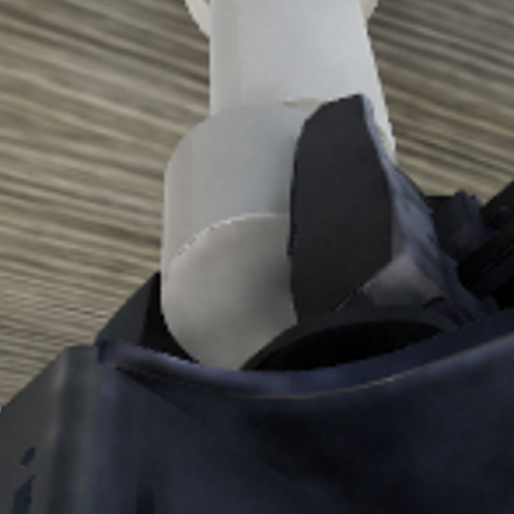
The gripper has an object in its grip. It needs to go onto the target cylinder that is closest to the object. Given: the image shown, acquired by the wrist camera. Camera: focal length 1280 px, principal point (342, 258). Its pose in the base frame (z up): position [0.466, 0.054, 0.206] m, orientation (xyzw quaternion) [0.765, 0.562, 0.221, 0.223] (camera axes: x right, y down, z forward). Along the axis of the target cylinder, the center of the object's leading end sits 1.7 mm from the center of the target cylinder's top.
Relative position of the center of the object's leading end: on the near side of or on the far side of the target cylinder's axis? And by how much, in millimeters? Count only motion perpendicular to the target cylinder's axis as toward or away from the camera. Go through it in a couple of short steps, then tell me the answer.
Leading end at (261, 187), target cylinder at (306, 181)
Gap along the axis ≈ 1.7 mm
Pushed straight on, it lands at (261, 181)
Its miss has a component of 4.5 px to the near side
Scale that way ≈ 5.48 px/mm
Offset = 4.5 / 5.48 = 0.8 mm
Answer: 0.8 mm to the near side
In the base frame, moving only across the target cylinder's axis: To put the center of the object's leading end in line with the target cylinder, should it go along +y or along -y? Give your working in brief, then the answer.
Move right ≈ 6.8 mm, along [0.22, 0.97, 0.00]
Move to the far side ≈ 0.8 mm, along [0.97, -0.22, 0.00]
y: 6.8 × 0.97 + 0.8 × -0.22 = 6.4 mm
Answer: +y
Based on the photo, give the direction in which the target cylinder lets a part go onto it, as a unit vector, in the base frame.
[0.00, 0.00, -1.00]
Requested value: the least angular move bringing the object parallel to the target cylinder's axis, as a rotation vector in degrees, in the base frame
[1, 0, 0]
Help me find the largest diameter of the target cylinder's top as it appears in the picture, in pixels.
186
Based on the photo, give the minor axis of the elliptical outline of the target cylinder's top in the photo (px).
156
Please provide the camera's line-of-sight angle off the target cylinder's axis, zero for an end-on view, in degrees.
33
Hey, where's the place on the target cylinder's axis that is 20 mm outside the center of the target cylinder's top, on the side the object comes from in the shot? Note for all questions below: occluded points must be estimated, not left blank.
(315, 257)
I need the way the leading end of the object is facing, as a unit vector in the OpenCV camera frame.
[-0.10, -0.58, 0.81]
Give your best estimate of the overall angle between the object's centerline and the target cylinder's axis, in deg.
1
